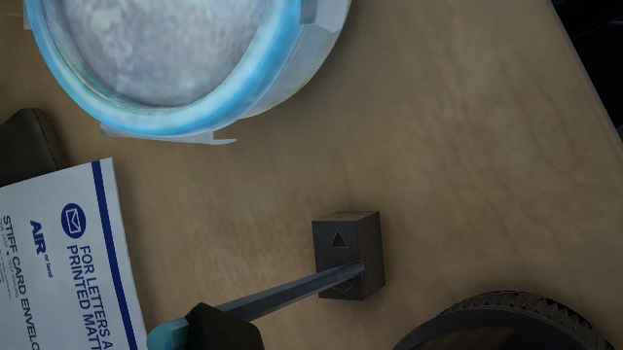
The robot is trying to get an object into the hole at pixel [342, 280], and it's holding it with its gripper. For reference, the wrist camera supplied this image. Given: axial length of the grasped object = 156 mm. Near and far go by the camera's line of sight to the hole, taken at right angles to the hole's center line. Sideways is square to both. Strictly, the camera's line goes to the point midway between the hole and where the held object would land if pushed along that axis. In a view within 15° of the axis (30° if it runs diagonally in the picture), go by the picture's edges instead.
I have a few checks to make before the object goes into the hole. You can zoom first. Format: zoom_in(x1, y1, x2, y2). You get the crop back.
zoom_in(300, 220, 400, 320)
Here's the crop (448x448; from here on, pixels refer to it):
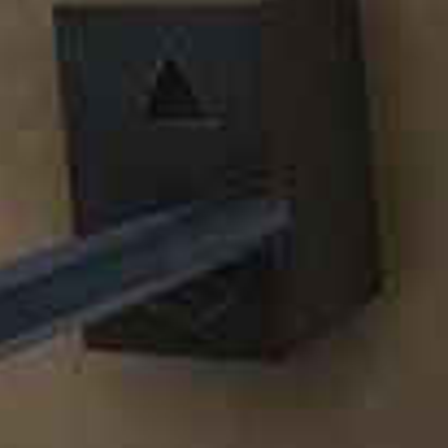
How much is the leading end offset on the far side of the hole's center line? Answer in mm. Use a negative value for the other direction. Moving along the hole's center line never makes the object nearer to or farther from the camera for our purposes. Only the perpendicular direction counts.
-11.9
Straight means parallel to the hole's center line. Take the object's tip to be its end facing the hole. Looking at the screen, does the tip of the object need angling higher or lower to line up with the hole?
Higher
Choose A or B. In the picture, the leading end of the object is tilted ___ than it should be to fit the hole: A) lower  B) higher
A
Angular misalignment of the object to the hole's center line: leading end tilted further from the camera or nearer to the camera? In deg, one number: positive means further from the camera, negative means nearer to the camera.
11
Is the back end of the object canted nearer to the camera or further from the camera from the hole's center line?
nearer
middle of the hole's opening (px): [189, 271]
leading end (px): [262, 213]
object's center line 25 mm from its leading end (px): [186, 242]
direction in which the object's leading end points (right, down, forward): [0.37, 0.04, 0.93]
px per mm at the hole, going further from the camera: 8.0
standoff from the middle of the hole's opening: 1.0 mm
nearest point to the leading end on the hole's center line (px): [185, 274]
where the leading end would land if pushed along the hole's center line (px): [266, 211]
